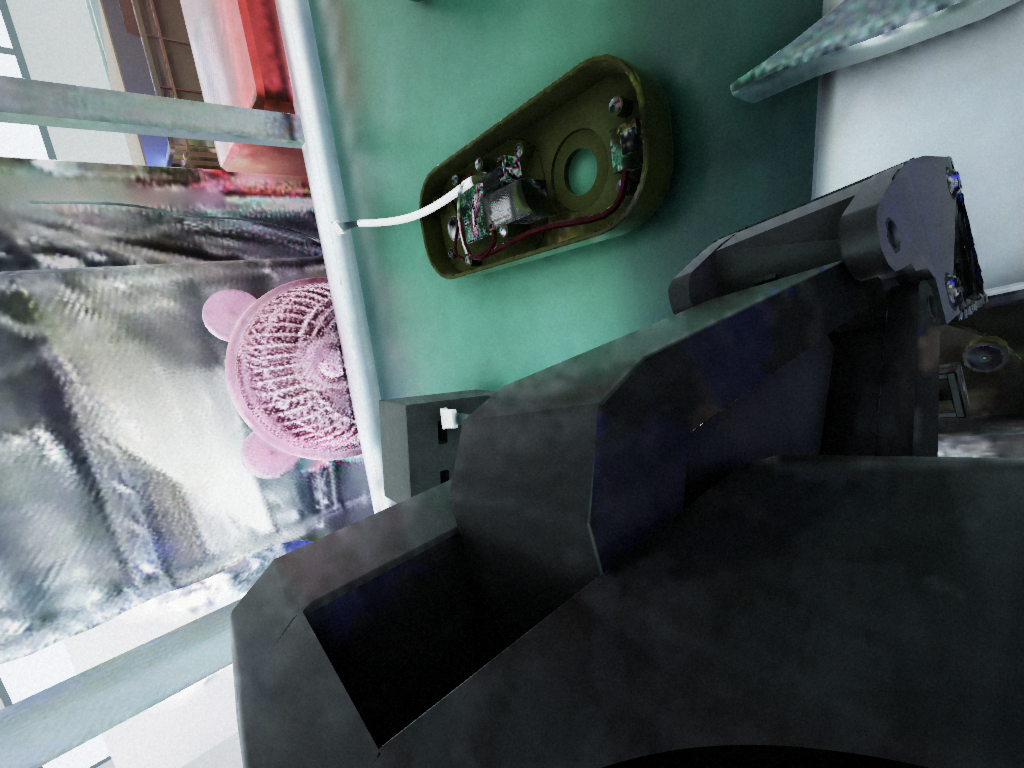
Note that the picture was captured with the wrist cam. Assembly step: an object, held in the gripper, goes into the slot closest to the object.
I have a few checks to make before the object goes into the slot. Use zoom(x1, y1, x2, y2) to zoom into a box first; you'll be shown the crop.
zoom(400, 360, 500, 460)
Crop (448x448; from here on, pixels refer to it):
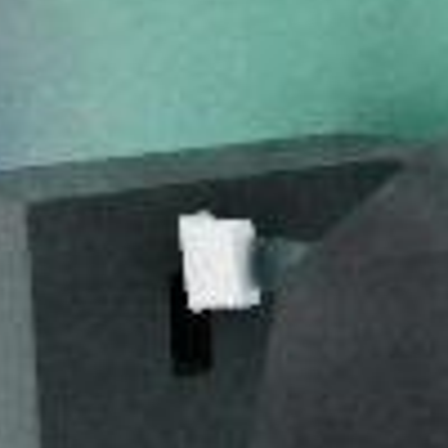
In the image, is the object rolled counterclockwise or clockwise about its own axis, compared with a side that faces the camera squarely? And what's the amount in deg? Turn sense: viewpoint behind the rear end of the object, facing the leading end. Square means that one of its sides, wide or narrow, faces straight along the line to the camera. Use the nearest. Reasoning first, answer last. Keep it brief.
Across its leading end, its midline runs from (186, 216) to (200, 308)
Square to the camera, that would run from (187, 216) to (199, 309)
So it's rolled about 2° counterclockwise
Final answer: counterclockwise, 2°
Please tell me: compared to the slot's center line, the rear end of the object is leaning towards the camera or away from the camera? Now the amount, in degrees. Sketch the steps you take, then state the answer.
Leading end at (193, 262)
20 mm back along its center line: (268, 252)
If it were straight, that would be at (270, 279)
The difference has a component of 7.4 px towards the camera
At about 6.32 px/mm, that's 7.4 / 6.32 = 1.2 mm
Its rear end leans asin(1.2 / 20) = 3° that way, so its leading end points away from the camera
Final answer: towards, 3°
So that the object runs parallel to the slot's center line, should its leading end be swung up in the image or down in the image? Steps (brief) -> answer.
Leading end at (193, 262)
20 mm back along its center line: (268, 252)
If it were straight, that would be at (270, 279)
The difference has a component of 25.2 px up in the image
At about 7.57 px/mm, that's 25.2 / 7.57 = 3.3 mm
Its rear end leans asin(3.3 / 20) = 9° that way, so its leading end points down in the image
Final answer: up
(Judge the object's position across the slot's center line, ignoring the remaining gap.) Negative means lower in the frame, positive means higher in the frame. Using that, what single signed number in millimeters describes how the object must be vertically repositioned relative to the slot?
-8.4 mm
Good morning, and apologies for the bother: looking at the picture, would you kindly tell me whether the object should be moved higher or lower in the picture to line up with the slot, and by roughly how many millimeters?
Lower, by 8.4 mm
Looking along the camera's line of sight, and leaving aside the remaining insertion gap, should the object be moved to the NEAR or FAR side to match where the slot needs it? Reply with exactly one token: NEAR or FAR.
FAR
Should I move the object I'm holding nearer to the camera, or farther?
I should move it farther.
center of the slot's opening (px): (191, 322)
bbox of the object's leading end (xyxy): [173, 214, 213, 311]
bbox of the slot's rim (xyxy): [167, 266, 213, 379]
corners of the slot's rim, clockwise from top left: (167, 272), (208, 266), (213, 371), (173, 379)
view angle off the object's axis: 30°
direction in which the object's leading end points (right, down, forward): [-0.62, 0.13, 0.78]
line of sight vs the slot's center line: 32°
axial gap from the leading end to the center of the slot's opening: 7.3 mm
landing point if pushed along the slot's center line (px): (167, 256)
